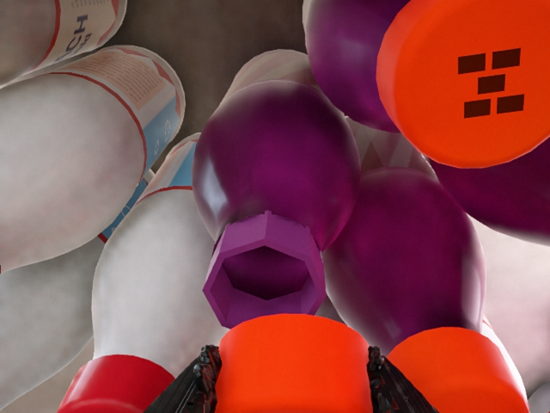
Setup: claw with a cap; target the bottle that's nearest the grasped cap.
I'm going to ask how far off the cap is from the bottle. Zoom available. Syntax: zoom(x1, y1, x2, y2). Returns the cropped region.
zoom(110, 100, 420, 410)
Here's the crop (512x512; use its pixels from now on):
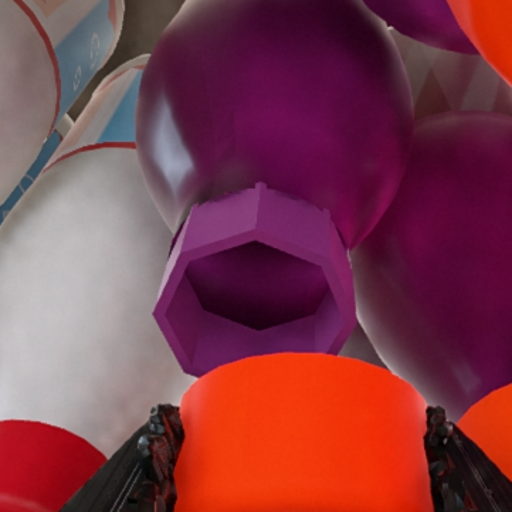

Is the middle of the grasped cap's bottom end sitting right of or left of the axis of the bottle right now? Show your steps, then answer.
Leading end at [303, 422], bottle at [253, 317]
Gap along the axis ≈ 6.2 mm
Pushed straight on, it lands at [303, 388]
Its miss has a component of 52.2 px right
Scale that way ≈ 8.04 px/mm
Offset = 52.2 / 8.04 = 6.5 mm
=> right

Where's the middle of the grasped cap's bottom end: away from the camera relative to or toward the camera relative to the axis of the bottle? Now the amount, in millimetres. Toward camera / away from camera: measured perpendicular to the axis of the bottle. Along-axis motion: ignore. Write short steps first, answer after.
Leading end at [303, 422], bottle at [253, 317]
Gap along the axis ≈ 6.2 mm
Pushed straight on, it lands at [303, 388]
Its miss has a component of 67.7 px away from the camera
Scale that way ≈ 6.44 px/mm
Offset = 67.7 / 6.44 = 10.5 mm
=> away, 10.5 mm

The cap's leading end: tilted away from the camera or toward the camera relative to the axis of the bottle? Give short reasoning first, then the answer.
If it were straight, the cap would be seen about 43° from end-on
It's seen about 62° from end-on
Its tail end leans 62 - 43 = 19° away from the camera, so its leading end points toward the camera
=> toward

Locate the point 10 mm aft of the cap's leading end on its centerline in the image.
[301, 505]

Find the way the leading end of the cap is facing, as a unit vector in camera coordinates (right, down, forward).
[0.04, -0.70, 0.71]
